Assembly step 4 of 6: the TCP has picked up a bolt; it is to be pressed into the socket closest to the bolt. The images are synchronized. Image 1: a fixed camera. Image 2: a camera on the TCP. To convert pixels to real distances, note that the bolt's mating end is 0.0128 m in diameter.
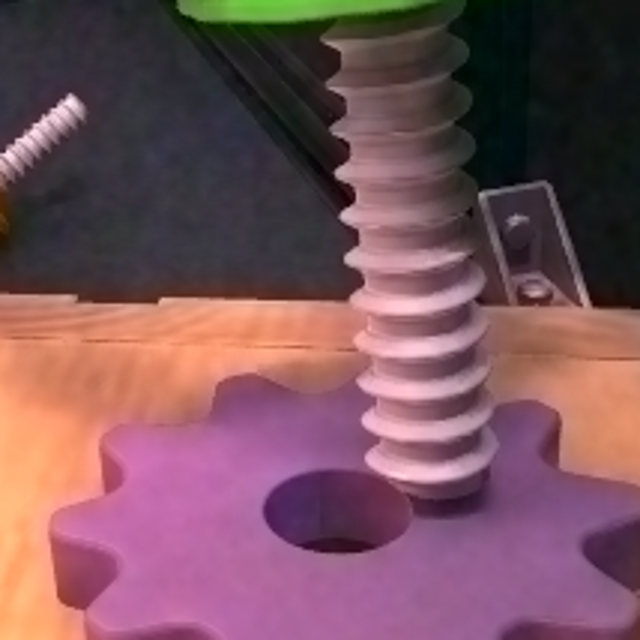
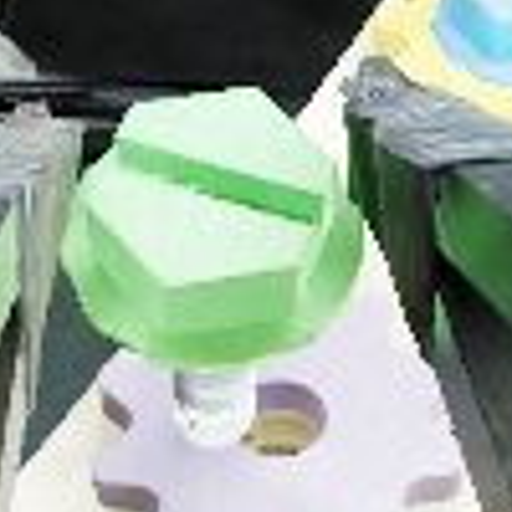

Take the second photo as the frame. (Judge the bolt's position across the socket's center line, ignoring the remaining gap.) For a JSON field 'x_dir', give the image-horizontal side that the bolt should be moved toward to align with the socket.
right
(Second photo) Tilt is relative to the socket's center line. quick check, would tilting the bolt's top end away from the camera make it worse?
no
